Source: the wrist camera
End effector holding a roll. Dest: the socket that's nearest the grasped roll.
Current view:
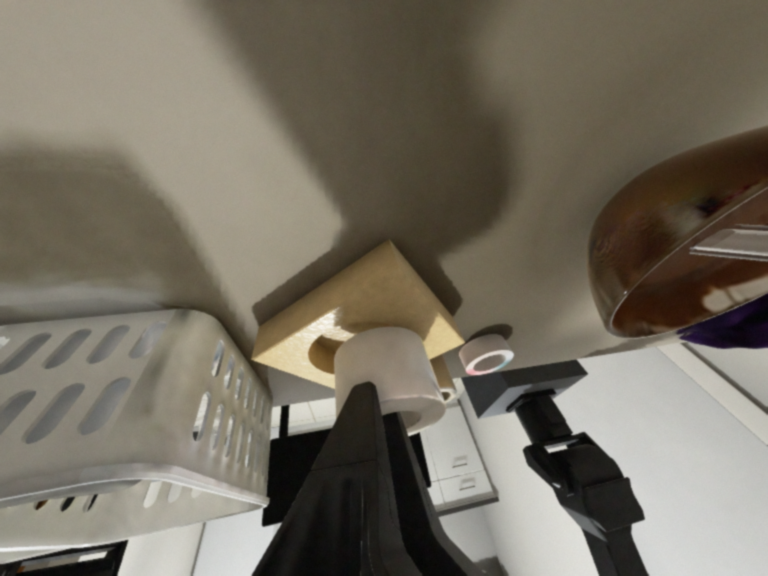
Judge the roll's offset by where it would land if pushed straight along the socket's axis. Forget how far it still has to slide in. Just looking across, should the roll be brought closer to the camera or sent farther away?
closer

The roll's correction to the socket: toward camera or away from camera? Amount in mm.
Toward camera, 4 mm.

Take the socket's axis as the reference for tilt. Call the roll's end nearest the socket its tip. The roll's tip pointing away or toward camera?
away

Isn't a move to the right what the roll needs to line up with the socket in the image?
No
